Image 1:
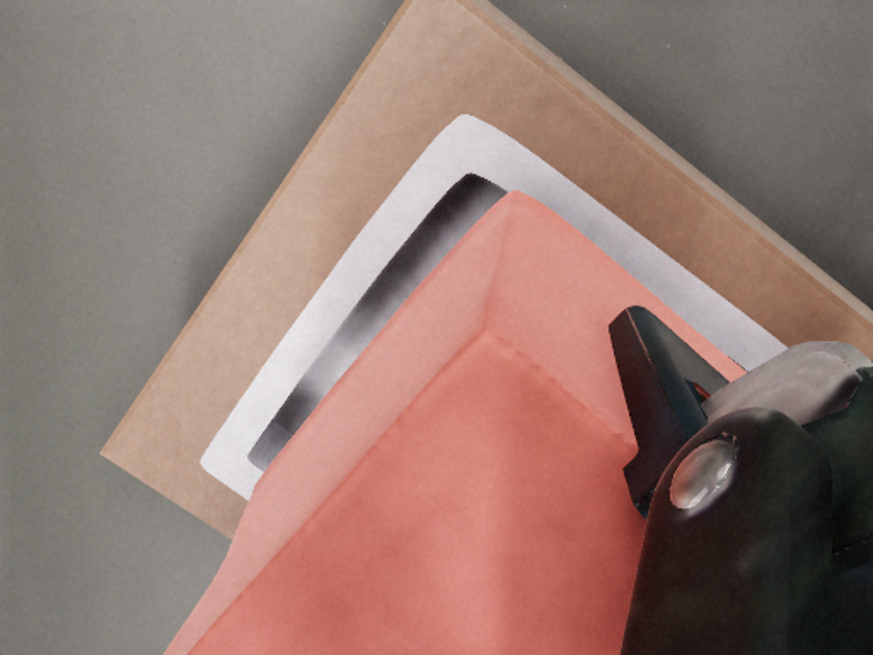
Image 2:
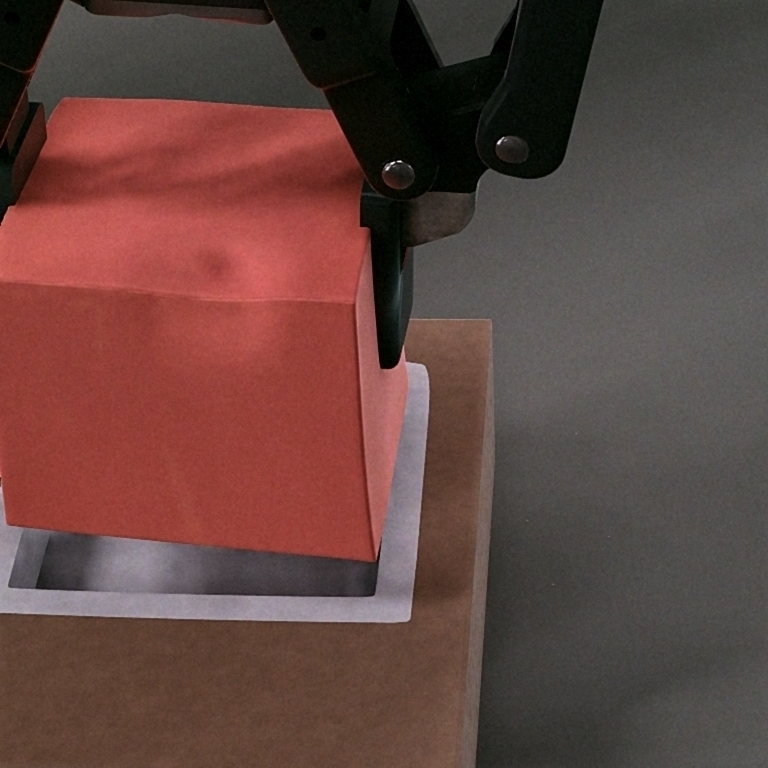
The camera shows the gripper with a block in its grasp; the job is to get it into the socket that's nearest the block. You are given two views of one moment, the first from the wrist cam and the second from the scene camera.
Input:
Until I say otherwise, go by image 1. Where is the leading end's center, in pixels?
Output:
(524, 465)

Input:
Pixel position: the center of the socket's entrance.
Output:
(496, 429)

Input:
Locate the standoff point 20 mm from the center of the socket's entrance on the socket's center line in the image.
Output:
(491, 495)

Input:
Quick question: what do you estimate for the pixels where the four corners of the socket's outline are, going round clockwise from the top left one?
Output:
(468, 156), (780, 396), (518, 646), (238, 458)

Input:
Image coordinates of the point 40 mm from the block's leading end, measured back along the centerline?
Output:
(518, 628)

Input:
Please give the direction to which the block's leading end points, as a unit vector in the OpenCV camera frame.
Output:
[0.11, -0.29, 0.95]

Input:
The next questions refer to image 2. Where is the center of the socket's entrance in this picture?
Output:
(212, 479)

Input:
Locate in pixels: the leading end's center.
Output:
(220, 444)

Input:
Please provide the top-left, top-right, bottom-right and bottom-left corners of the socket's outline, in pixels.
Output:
(67, 374), (400, 378), (375, 598), (5, 590)

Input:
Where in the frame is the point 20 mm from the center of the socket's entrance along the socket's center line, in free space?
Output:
(202, 396)

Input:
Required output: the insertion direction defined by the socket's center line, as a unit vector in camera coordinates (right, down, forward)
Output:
[0.05, 0.78, 0.62]

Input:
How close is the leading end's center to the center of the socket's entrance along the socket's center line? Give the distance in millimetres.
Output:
11.7 mm

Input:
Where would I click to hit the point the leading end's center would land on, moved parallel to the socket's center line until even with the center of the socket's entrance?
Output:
(225, 492)

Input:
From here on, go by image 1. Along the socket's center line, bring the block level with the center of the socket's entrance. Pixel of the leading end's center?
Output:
(525, 428)

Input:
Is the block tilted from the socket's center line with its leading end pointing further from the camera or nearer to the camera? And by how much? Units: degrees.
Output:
Further, 5 degrees

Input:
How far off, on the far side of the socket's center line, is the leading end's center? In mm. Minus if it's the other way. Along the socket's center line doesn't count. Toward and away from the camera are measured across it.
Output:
-0.3

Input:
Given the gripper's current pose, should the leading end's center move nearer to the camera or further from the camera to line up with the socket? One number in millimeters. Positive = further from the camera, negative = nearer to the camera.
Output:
0.3

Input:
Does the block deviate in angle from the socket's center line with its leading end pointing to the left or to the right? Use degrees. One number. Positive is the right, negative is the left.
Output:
1

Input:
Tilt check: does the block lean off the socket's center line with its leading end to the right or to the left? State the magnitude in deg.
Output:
Right, 1 degree

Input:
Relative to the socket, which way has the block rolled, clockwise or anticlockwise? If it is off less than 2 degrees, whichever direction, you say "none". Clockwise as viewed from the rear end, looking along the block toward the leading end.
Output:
Clockwise

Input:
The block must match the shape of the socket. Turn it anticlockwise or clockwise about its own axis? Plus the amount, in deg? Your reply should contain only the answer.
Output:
Anticlockwise, 3 degrees

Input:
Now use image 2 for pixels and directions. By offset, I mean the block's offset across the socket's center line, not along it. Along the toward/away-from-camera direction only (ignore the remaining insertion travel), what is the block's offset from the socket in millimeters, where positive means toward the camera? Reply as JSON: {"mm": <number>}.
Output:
{"mm": 4.2}

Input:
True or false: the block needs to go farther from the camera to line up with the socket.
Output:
True
